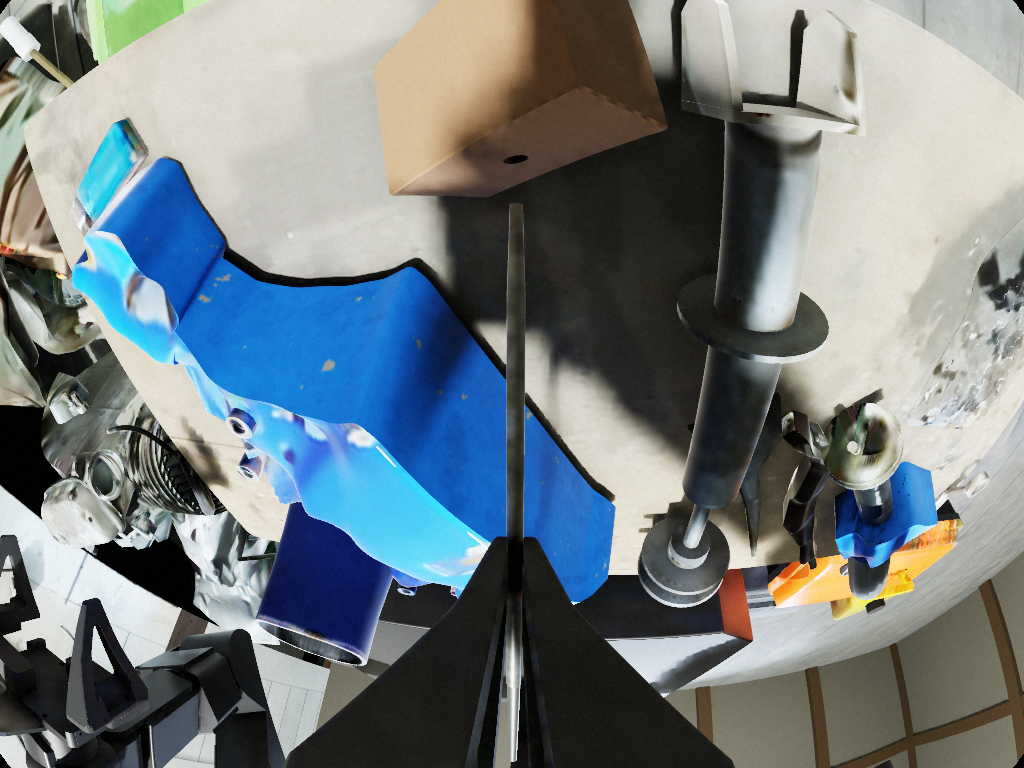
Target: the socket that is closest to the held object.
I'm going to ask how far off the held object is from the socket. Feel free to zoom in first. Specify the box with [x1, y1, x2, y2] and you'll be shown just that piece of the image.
[400, 120, 630, 350]
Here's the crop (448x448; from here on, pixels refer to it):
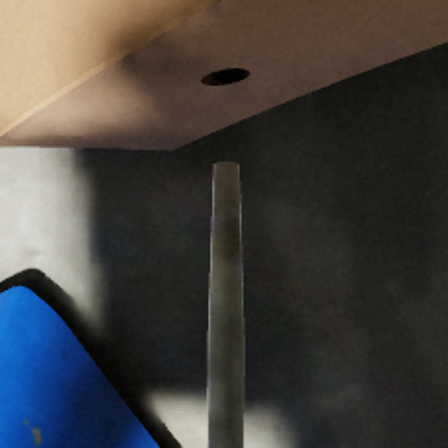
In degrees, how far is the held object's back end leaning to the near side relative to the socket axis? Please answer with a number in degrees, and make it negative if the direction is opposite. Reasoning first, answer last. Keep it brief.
If it were straight, the held object would be seen about 77° from end-on
It's seen about 73° from end-on
Its back end leans 77 - 73 = 4° to the near side, so its leading end points to the far side
Answer: +4
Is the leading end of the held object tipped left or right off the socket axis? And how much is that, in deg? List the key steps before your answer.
Leading end at (226, 164)
20 mm back along its center line: (226, 330)
If it were straight, that would be at (256, 328)
The difference has a component of 29.4 px left
At about 8.59 px/mm, that's 29.4 / 8.59 = 3.4 mm
Its back end leans asin(3.4 / 20) = 10° that way, so its leading end points right
Answer: 10° right
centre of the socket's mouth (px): (225, 77)
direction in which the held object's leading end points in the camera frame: [0.00, -0.99, -0.11]
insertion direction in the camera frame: [-0.17, -0.97, -0.18]
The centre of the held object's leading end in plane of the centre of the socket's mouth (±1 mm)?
no
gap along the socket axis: 11.2 mm
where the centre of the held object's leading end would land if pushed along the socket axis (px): (210, 78)
